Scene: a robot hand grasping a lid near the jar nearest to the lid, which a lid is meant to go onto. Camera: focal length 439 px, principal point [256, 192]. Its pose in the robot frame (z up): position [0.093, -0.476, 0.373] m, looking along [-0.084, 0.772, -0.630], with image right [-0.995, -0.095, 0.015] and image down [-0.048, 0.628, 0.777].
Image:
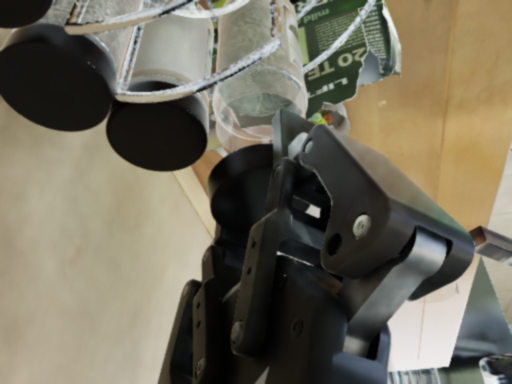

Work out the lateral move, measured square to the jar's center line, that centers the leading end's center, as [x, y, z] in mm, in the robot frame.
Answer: [-0.3, -13.3, 0.0]

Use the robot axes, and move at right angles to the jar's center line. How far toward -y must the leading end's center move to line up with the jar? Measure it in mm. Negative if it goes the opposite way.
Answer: 13.3

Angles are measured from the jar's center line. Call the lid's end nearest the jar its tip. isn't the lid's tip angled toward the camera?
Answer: no

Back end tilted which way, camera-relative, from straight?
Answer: Toward the camera.

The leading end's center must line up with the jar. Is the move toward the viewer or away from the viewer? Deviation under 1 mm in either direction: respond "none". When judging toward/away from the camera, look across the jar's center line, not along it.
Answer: toward

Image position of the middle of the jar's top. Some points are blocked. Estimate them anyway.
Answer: [260, 107]

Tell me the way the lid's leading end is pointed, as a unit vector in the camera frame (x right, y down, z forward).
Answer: [-0.18, -0.74, 0.65]

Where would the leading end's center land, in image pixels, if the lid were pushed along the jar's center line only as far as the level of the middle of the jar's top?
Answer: [256, 129]

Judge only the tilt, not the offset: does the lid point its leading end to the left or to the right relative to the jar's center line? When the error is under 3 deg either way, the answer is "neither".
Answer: left

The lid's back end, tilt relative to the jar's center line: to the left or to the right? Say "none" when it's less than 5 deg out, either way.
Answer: right

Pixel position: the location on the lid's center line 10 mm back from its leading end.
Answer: [262, 198]

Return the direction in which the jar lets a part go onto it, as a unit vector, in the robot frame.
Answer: [0.00, 0.00, -1.00]

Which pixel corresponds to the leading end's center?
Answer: [258, 181]
